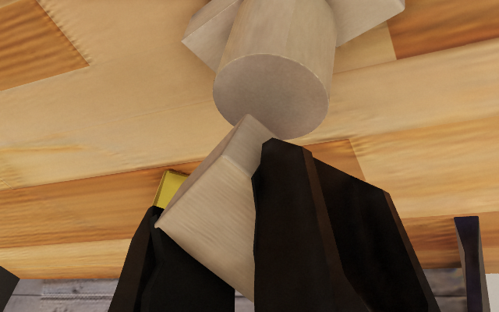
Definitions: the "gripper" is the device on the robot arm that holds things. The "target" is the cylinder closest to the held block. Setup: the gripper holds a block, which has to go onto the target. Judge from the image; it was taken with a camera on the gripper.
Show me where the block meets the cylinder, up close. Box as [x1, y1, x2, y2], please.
[140, 0, 440, 300]
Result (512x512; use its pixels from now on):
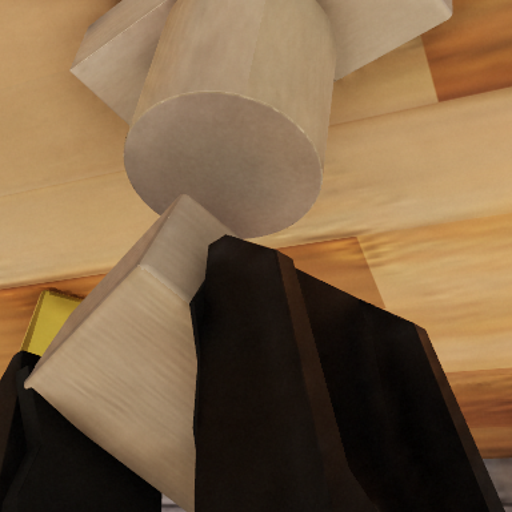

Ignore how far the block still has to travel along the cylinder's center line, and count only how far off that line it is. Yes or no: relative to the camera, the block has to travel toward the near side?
Yes

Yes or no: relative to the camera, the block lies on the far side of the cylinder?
Yes

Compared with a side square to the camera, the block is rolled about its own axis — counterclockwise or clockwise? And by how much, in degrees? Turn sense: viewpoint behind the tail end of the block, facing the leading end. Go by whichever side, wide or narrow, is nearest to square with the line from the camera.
Clockwise, 16.8 degrees

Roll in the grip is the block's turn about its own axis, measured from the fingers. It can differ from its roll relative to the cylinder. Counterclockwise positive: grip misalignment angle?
+9.7°

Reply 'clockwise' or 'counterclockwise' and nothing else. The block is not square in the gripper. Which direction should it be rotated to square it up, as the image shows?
clockwise

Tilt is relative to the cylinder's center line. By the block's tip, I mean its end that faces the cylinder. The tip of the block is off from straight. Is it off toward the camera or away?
away

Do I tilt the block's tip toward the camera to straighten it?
Yes.

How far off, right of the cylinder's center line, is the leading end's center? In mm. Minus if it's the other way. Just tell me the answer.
3.8

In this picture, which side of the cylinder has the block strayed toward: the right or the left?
It has strayed toward the right.
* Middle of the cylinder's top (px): (220, 173)
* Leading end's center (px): (215, 331)
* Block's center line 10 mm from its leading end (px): (188, 385)
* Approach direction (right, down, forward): [0.18, -0.76, 0.62]

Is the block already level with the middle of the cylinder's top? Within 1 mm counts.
No
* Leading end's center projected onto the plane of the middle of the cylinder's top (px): (243, 190)
